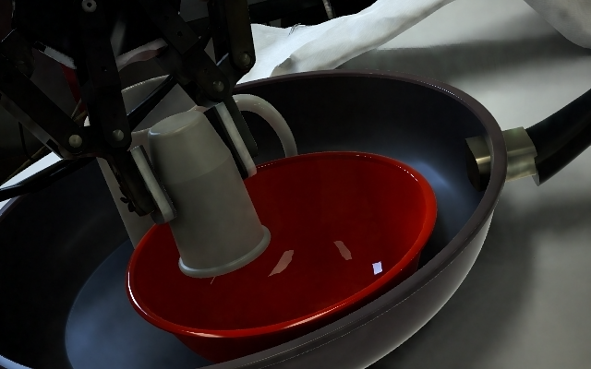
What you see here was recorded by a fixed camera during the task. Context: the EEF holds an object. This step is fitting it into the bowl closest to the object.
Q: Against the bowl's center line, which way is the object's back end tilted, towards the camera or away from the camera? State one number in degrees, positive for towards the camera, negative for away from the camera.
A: -7
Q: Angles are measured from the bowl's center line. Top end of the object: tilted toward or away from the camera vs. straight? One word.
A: away
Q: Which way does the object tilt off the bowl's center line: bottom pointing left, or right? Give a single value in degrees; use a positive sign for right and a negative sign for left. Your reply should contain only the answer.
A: 2
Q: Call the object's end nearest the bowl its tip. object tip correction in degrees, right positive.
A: -2
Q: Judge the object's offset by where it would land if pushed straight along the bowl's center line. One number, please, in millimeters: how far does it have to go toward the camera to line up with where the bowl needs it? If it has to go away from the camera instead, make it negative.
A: -20 mm
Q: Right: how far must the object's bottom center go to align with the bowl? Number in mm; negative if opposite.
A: 28
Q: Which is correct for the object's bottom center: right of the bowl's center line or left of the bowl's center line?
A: left
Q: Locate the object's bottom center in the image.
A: (226, 253)
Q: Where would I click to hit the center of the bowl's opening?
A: (277, 231)
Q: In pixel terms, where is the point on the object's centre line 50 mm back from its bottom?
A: (190, 161)
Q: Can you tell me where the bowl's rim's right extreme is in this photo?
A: (418, 182)
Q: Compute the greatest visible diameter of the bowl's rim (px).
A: 304 px
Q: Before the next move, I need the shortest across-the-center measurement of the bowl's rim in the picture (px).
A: 154 px
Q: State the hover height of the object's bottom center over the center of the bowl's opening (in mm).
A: 9 mm
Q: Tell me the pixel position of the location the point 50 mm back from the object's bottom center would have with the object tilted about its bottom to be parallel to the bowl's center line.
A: (194, 165)
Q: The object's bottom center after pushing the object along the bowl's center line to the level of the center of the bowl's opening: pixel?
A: (231, 269)
